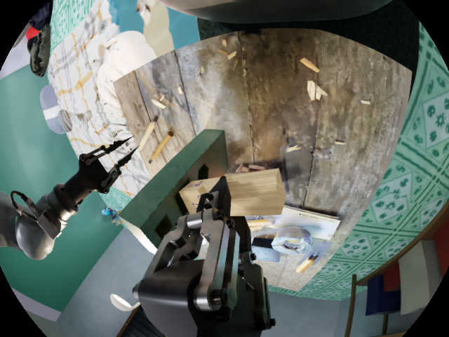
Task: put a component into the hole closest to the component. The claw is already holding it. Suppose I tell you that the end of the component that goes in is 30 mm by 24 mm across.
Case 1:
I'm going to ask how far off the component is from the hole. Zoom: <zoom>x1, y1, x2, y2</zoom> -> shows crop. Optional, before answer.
<zoom>140, 140, 270, 270</zoom>
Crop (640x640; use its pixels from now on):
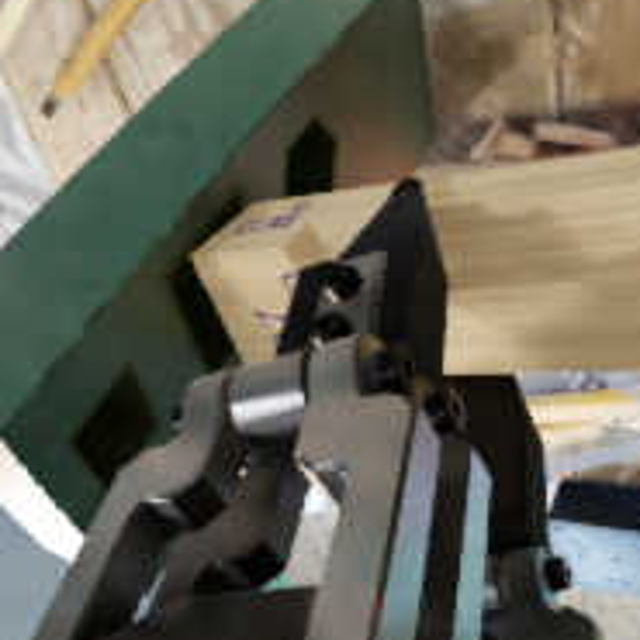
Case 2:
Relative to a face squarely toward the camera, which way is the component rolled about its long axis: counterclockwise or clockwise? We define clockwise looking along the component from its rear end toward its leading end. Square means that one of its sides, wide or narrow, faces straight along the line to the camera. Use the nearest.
counterclockwise
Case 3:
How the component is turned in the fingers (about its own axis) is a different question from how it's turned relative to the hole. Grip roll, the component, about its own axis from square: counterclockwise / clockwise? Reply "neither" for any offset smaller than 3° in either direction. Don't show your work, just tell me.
clockwise
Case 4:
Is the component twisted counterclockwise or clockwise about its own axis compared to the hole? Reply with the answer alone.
clockwise
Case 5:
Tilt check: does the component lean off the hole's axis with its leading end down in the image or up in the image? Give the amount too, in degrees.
13° down
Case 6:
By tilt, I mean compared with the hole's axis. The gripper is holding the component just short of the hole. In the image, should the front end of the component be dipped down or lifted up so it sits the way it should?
up
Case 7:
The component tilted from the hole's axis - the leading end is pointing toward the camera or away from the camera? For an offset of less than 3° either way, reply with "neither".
away
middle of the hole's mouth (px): x=224, y=287
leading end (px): x=250, y=284
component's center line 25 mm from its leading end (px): x=334, y=280
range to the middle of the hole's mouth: 19.6 cm
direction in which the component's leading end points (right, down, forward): [-0.83, 0.15, 0.54]
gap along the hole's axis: 7 mm
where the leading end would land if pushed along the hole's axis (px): x=224, y=277
